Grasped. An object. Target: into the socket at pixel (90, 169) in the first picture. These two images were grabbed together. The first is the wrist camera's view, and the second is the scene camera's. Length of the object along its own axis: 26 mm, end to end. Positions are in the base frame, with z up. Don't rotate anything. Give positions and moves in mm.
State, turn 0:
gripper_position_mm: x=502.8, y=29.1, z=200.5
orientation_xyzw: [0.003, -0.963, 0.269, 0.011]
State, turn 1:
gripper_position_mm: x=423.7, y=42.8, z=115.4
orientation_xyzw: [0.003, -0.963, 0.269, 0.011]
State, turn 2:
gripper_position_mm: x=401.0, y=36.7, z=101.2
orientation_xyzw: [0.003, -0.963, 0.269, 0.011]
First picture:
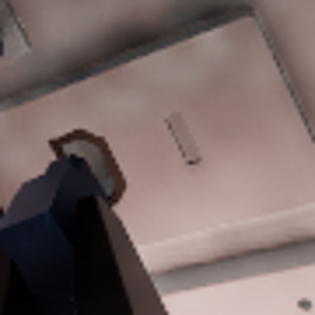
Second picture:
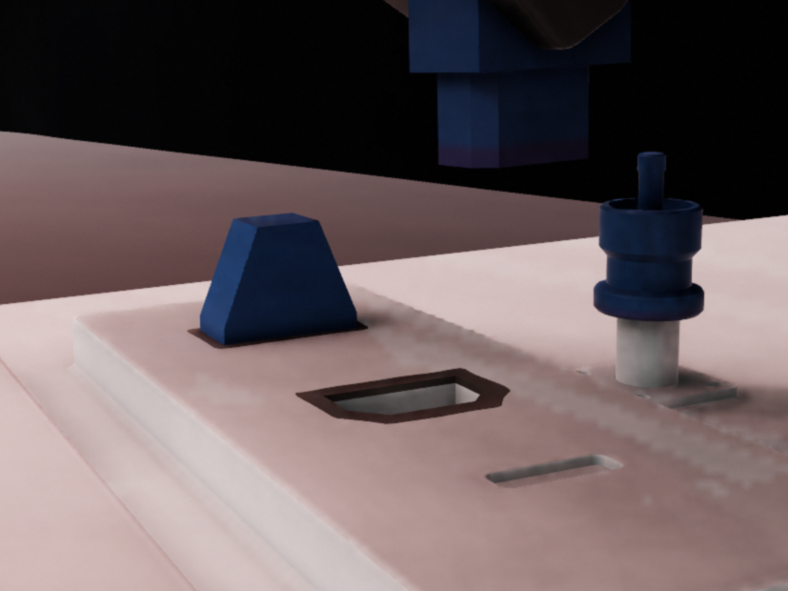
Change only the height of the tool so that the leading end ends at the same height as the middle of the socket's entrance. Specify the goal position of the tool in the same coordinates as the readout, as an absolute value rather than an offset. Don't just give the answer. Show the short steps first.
Now at x=401.0, y=36.7, z=101.2
Move by x=0.0, y=0.0, z=-28.4
x: 401.0 + 0.0 = 401.0
y: 36.7 + 0.0 = 36.7
z: 101.2 - 28.4 = 72.8
Answer: x=401.0, y=36.7, z=72.8
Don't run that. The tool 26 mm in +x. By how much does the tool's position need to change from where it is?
x=26.0, y=0.0, z=0.0
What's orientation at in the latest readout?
[0.003, -0.963, 0.269, 0.011]
